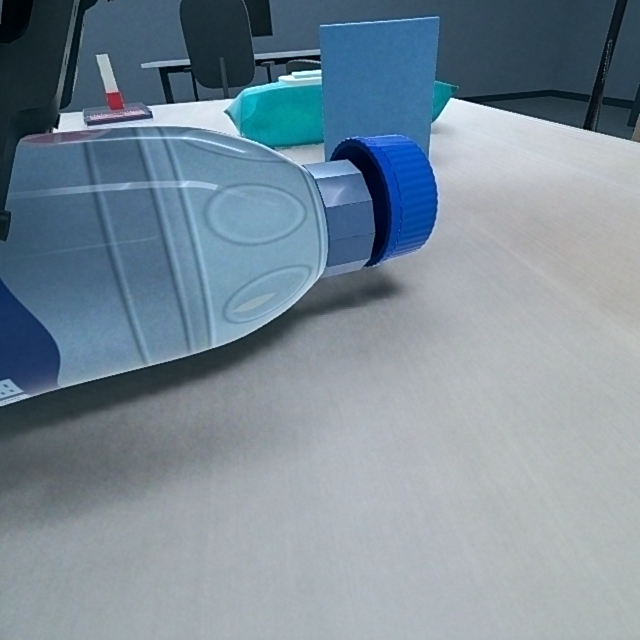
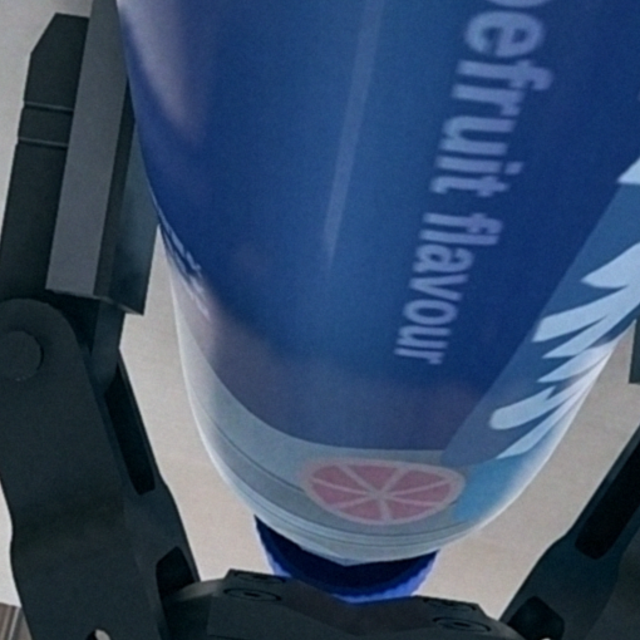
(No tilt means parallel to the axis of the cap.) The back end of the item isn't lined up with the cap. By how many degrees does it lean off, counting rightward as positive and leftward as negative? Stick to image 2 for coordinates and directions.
+3°
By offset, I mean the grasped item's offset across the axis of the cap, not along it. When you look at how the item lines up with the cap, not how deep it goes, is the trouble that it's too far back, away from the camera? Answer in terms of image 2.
Yes
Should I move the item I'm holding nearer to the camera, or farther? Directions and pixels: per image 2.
I should move it nearer.
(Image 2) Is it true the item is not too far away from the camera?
No
